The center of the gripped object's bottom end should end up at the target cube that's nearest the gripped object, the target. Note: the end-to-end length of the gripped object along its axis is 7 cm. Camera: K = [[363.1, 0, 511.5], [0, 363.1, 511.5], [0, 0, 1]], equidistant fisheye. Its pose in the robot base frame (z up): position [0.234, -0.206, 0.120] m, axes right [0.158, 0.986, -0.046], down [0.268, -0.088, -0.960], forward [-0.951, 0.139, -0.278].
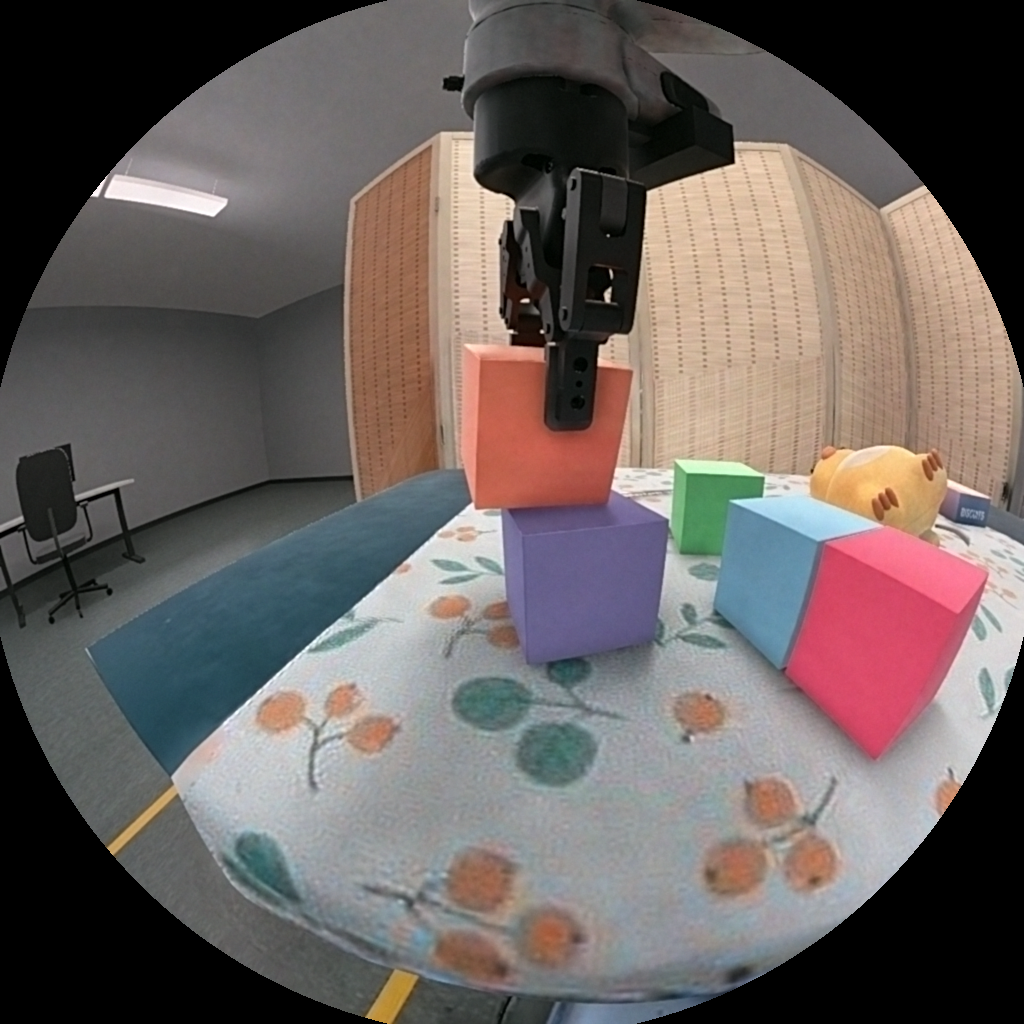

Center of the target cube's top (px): (575, 506)
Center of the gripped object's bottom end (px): (527, 476)
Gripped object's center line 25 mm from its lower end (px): (531, 435)
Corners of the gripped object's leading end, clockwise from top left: (460, 455), (564, 453), (608, 503), (474, 510)
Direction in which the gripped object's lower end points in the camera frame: [-0.07, 0.86, 0.51]
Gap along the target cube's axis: 12 mm
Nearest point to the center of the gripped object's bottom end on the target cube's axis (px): (575, 482)
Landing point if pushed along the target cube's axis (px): (528, 497)

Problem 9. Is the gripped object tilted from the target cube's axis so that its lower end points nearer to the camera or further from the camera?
Further

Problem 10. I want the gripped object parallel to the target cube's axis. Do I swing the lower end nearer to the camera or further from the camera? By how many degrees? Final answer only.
Nearer, 14°

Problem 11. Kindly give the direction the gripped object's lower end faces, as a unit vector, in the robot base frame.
[-0.27, -0.07, -0.96]

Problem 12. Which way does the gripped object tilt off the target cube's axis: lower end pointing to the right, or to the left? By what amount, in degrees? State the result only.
Left, 8°

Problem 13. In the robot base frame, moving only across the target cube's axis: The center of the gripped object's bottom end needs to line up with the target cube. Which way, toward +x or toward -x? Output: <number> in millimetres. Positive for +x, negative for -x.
27

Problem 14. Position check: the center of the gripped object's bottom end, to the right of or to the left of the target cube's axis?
Left

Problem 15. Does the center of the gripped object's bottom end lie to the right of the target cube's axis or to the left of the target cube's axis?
Left

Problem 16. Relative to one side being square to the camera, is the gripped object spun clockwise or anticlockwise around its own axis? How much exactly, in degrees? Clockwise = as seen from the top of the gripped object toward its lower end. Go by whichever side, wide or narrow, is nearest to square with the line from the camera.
Anticlockwise, 17°

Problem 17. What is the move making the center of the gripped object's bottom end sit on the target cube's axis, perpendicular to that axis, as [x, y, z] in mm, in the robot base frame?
[26.5, 20.0, 0.0]

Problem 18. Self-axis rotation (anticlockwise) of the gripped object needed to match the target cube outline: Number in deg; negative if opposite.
-4

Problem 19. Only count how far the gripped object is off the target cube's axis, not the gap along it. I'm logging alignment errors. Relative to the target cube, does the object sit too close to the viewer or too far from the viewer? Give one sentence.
It sits too far from the viewer.

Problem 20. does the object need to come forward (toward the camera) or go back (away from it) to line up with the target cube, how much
forward, 21 mm
